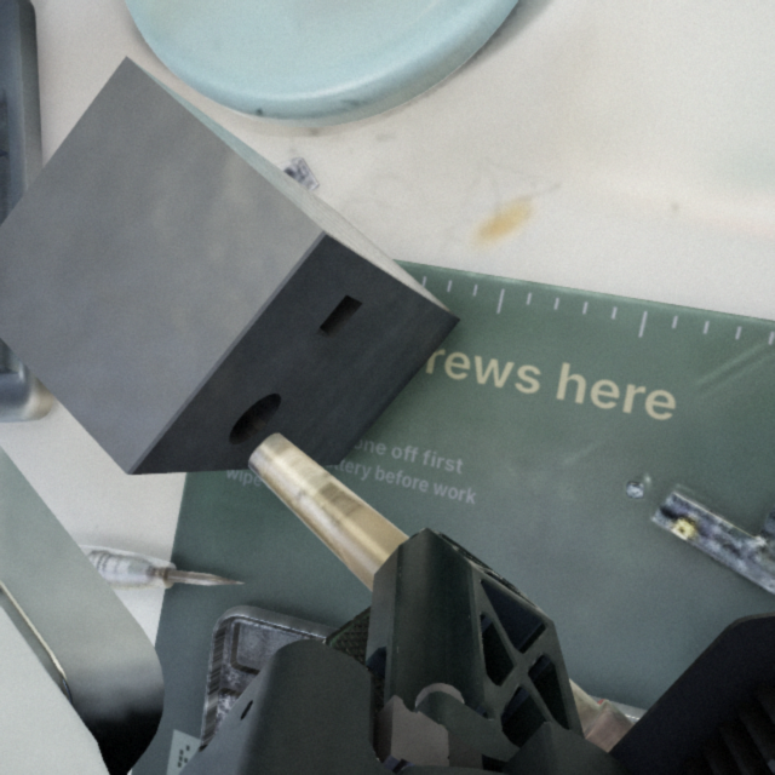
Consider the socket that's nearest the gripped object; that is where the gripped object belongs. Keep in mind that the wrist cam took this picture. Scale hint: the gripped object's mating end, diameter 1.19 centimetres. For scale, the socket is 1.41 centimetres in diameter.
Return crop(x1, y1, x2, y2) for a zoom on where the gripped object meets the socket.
crop(170, 350, 440, 620)
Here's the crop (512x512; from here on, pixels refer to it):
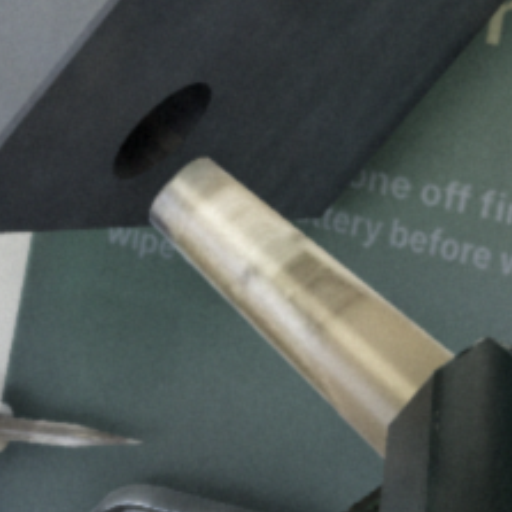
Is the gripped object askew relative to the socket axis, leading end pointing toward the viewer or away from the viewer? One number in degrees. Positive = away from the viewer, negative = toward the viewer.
-2
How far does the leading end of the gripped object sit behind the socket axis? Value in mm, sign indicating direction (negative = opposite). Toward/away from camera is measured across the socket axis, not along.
-4.9
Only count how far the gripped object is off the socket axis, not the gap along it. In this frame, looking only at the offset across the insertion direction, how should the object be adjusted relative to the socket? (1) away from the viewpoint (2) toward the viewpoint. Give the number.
1
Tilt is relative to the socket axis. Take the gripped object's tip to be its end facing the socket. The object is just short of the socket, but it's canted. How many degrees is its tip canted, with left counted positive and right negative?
+3°
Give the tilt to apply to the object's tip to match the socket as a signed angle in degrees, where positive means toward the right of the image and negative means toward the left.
+3°
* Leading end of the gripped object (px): (177,188)
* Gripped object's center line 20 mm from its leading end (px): (317,314)
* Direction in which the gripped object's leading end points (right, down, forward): [-0.74, -0.63, 0.23]
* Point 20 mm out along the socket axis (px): (288,256)
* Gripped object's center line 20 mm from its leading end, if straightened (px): (309,320)
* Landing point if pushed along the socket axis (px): (130,140)
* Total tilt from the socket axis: 3°
